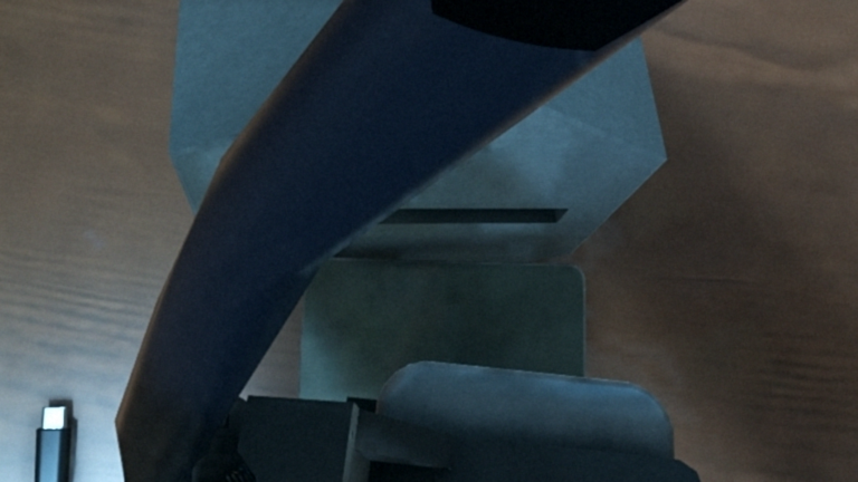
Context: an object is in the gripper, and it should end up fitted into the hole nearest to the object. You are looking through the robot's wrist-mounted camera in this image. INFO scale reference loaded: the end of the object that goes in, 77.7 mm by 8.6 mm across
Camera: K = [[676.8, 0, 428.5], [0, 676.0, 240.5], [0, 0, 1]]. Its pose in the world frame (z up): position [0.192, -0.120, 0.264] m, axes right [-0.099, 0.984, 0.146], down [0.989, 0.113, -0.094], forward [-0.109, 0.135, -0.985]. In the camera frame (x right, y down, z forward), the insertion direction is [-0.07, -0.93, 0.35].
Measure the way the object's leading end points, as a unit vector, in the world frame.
[-1.00, -0.06, -0.06]
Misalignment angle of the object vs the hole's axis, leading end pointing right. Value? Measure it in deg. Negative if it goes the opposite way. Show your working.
Leading end at (444, 261)
20 mm back along its center line: (442, 333)
If it were straight, that would be at (450, 331)
The difference has a component of 7.5 px left
At about 3.64 px/mm, that's 7.5 / 3.64 = 2.1 mm
Its tail end leans asin(2.1 / 20) = 6° that way, so its leading end points right
Answer: 6
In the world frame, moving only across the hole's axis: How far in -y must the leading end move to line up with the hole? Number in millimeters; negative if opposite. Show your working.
Move right ≈ -7.2 mm, along [-0.17, 0.97, 0.15]
Move away from the camera ≈ -23.9 mm, along [0.24, 0.19, -0.95]
y: -7.2 × 0.97 + -23.9 × 0.19 = -11.5 mm
Answer: 11.5
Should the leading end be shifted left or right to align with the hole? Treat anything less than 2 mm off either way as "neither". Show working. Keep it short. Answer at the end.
Leading end at (444, 261), hole at (414, 216)
Gap along the axis ≈ 4.5 mm
Pushed straight in, it lands at (443, 246)
Its miss has a component of 27.0 px right
Scale that way ≈ 3.73 px/mm
Offset = 27.0 / 3.73 = 7.2 mm
Answer: left
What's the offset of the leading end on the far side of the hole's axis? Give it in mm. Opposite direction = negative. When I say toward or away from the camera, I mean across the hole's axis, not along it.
23.9
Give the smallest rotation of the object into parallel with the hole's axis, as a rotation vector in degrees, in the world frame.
[1, -13, 4]
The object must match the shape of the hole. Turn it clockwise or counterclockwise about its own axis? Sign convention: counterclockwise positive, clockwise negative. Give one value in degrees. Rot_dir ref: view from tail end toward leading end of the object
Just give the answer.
-10
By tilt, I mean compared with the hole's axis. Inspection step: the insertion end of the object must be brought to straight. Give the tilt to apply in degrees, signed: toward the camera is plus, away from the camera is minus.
-12°
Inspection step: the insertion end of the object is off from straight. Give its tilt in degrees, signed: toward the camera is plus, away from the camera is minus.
12°
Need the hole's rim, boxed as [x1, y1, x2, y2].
[251, 208, 569, 224]
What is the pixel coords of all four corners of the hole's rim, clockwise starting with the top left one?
(251, 208), (569, 208), (556, 223), (254, 224)
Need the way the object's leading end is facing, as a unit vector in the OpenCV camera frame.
[0.03, -0.99, 0.16]
